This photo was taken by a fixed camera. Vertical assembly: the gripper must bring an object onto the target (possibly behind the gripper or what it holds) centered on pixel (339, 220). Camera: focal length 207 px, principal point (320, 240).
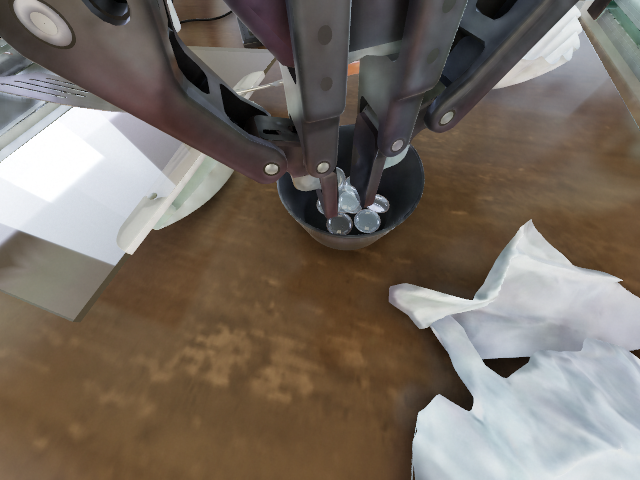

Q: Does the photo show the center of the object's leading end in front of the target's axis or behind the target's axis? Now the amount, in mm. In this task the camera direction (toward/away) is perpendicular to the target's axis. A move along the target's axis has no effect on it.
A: In front, 1.1 mm
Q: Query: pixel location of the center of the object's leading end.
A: (344, 202)
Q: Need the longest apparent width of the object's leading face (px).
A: 30 px
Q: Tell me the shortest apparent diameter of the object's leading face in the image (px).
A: 23 px
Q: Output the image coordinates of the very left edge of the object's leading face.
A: (329, 201)
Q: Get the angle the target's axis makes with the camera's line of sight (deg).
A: 31°
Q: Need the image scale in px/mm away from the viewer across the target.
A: 1.2
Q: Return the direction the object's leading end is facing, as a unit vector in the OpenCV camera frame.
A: [0.10, 0.50, 0.86]
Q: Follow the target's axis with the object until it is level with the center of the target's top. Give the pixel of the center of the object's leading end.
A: (342, 221)
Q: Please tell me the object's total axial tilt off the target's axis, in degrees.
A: 5°
